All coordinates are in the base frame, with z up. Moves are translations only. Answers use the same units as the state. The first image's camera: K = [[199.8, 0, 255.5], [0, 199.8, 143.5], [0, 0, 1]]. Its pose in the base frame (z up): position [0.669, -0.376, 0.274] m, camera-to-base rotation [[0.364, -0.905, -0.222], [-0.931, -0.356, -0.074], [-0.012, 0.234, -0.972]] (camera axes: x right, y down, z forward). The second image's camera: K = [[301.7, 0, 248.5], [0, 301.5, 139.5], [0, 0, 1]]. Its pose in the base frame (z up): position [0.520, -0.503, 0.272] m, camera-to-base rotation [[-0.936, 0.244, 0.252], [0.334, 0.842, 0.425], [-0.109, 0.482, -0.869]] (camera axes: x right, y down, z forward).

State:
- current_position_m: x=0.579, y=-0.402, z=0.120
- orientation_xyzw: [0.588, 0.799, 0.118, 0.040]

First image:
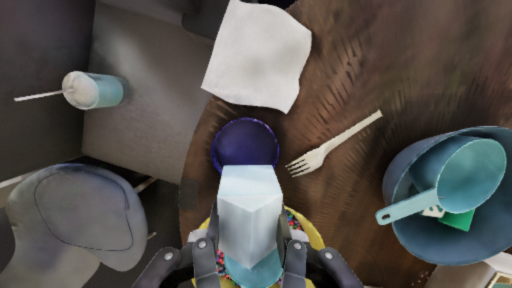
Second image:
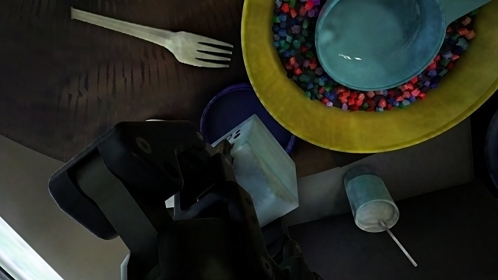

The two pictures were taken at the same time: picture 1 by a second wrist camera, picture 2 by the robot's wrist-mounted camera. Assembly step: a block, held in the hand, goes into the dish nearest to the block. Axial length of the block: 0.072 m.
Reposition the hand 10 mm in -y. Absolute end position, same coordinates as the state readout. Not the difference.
x=0.579, y=-0.412, z=0.120
